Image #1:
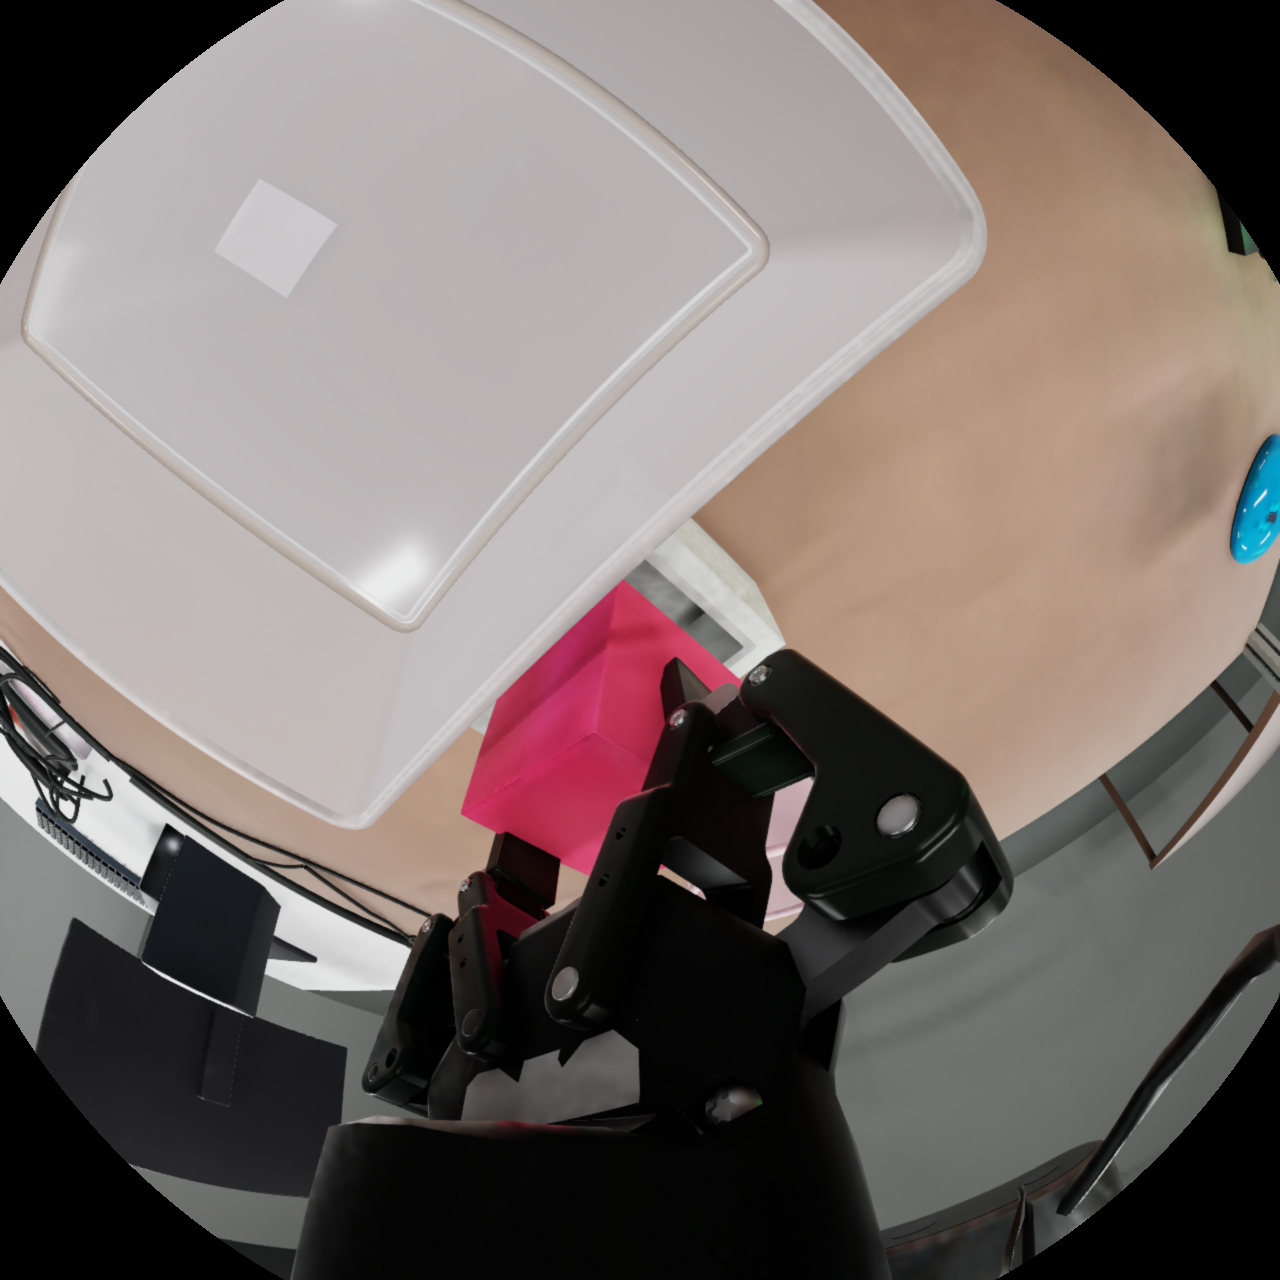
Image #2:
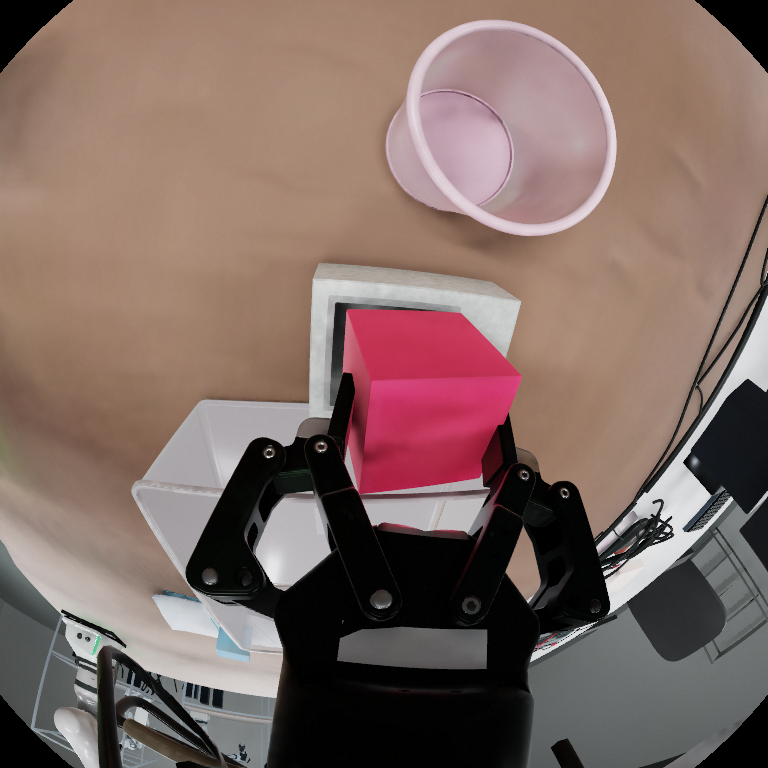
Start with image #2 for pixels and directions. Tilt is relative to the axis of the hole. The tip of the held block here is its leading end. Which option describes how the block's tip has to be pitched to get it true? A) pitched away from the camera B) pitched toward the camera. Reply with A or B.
A

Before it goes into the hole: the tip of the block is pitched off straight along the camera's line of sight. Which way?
Toward the lens

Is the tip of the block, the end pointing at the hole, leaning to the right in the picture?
No

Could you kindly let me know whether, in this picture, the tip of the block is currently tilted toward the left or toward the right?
The tip is tilted toward the left.

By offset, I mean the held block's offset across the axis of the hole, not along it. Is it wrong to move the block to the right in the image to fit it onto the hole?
Yes

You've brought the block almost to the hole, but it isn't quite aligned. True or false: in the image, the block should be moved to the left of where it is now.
True

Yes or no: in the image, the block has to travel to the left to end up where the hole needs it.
Yes

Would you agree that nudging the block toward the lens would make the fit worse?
Yes
